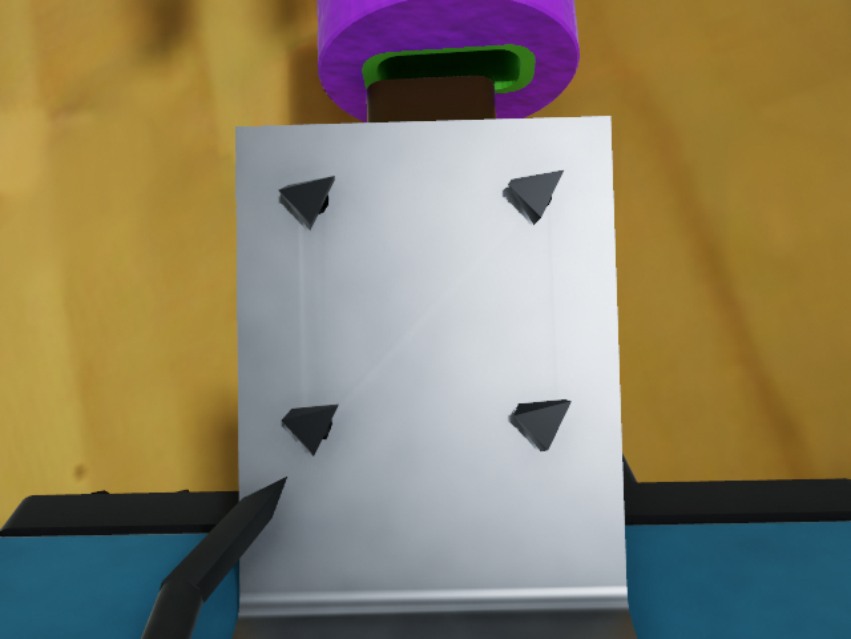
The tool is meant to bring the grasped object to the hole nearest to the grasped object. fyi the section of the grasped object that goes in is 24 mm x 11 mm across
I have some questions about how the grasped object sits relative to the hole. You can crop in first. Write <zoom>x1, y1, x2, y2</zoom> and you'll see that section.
<zoom>240, 0, 600, 360</zoom>
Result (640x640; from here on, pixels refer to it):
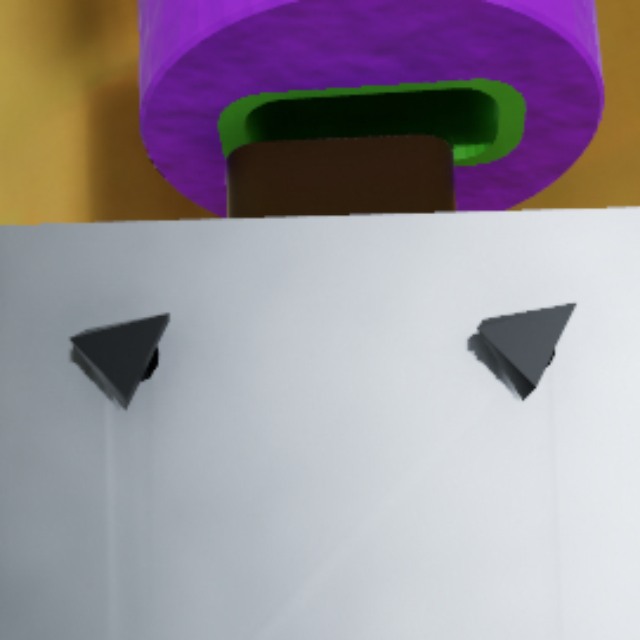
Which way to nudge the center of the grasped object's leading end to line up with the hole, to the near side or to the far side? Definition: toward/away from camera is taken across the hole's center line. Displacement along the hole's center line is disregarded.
Near side
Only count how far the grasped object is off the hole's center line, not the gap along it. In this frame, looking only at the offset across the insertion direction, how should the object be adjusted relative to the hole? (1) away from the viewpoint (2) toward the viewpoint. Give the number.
2
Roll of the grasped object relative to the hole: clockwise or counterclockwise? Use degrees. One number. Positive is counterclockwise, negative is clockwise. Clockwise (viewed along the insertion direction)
0
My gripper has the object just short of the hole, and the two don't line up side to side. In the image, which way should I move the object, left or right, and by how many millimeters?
Right, 3.6 mm
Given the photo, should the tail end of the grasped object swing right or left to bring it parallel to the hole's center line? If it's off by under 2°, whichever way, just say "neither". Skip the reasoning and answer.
neither
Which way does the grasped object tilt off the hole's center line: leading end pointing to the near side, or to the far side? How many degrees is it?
0°
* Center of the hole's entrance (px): (372, 130)
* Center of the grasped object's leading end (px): (340, 165)
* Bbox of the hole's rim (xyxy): [244, 88, 499, 170]
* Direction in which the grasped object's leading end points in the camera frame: [-0.02, -0.95, 0.30]
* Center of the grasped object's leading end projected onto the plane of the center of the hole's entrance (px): (338, 138)
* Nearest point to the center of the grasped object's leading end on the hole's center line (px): (373, 157)
